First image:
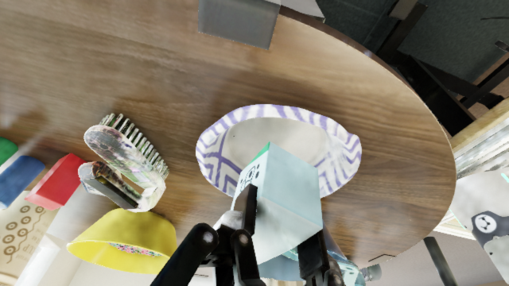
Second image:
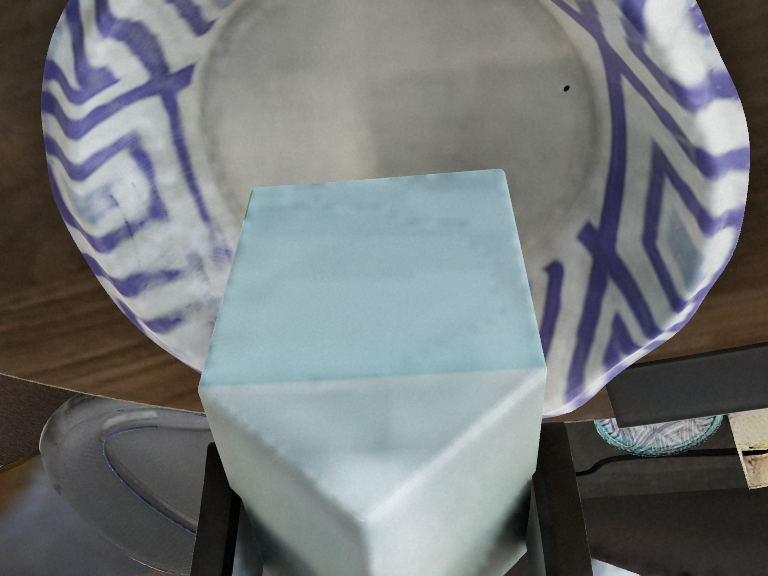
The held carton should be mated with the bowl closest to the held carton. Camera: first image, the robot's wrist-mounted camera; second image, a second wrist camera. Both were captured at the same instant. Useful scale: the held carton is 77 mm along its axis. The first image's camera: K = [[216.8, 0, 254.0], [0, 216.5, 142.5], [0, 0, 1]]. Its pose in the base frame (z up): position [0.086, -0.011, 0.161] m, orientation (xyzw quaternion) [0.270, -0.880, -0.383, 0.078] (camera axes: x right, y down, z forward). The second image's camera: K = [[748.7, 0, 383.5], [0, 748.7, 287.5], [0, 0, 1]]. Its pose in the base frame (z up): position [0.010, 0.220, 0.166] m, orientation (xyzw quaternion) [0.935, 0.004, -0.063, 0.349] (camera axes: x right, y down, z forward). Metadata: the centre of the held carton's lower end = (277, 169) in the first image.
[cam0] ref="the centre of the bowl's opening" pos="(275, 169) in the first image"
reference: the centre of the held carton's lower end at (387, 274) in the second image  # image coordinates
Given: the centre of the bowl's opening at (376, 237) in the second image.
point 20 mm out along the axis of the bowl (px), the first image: (275, 188)
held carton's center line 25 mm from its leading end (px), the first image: (274, 193)
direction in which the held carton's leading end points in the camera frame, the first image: [0.16, -0.67, 0.73]
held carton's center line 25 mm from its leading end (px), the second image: (386, 356)
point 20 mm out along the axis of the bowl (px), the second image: (364, 297)
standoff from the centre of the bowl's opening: 5.1 mm
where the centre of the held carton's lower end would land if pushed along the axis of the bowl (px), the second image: (390, 259)
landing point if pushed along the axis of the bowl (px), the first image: (277, 165)

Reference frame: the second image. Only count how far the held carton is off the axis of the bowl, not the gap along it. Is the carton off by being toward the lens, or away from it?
Away from the lens, 5.4 mm.

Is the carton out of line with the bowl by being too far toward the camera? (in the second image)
No

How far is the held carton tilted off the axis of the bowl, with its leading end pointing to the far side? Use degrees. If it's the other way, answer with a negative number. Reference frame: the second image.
1

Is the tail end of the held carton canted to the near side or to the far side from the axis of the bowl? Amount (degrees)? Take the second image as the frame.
1° to the near side

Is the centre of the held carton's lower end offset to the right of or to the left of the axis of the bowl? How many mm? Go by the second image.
3.9 mm right

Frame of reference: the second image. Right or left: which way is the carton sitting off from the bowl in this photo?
right

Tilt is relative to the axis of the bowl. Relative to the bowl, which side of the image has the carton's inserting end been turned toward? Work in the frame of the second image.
Left

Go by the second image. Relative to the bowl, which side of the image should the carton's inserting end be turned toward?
Right
